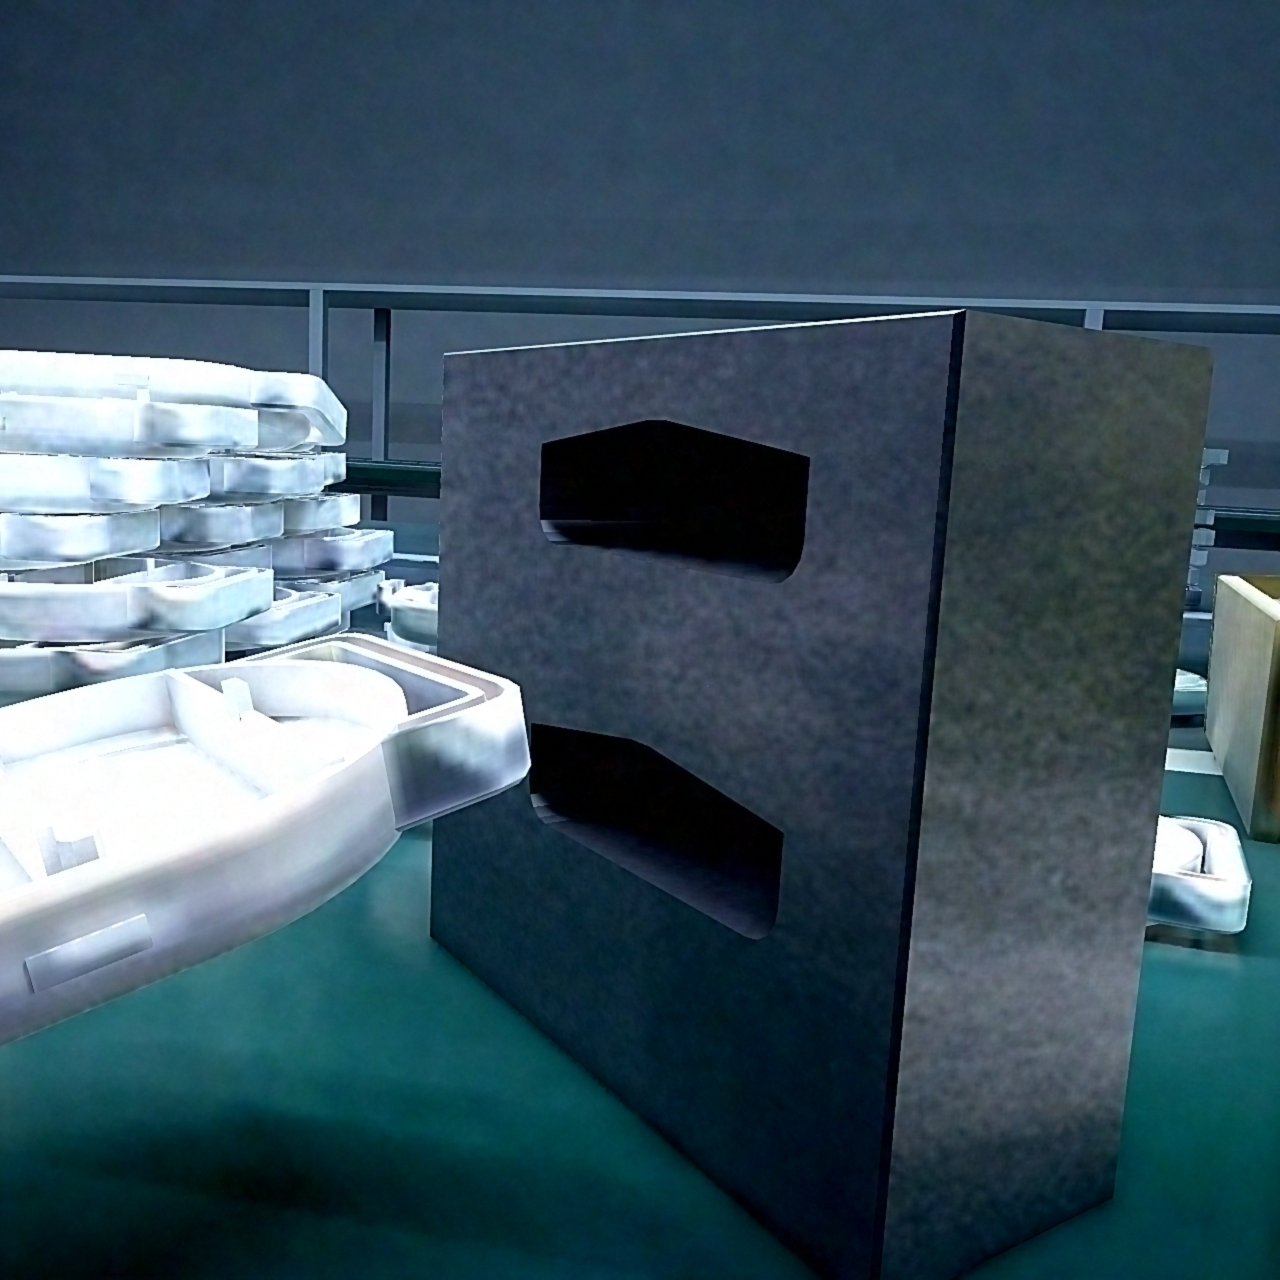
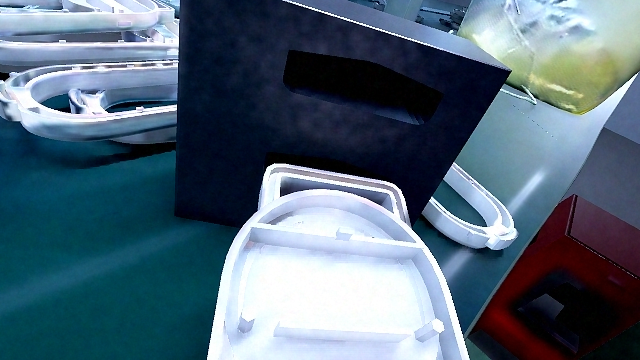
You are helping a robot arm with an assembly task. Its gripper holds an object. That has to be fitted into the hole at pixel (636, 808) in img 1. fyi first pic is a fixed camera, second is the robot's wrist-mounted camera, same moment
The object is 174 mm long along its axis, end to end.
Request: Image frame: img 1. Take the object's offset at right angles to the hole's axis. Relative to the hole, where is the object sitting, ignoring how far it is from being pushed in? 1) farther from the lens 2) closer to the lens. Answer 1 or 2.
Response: 1
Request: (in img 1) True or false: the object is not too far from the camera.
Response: False
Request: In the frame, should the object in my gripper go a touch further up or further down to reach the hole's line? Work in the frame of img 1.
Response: down
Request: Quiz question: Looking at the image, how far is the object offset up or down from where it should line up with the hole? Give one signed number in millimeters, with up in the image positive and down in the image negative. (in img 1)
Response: +17.8 mm
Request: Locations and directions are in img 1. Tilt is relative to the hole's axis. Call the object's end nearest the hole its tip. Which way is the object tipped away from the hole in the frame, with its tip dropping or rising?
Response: rising
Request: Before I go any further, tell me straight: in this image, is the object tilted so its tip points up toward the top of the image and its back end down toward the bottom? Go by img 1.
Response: Yes
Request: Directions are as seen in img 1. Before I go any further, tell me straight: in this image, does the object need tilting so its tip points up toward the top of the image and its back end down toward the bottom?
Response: No
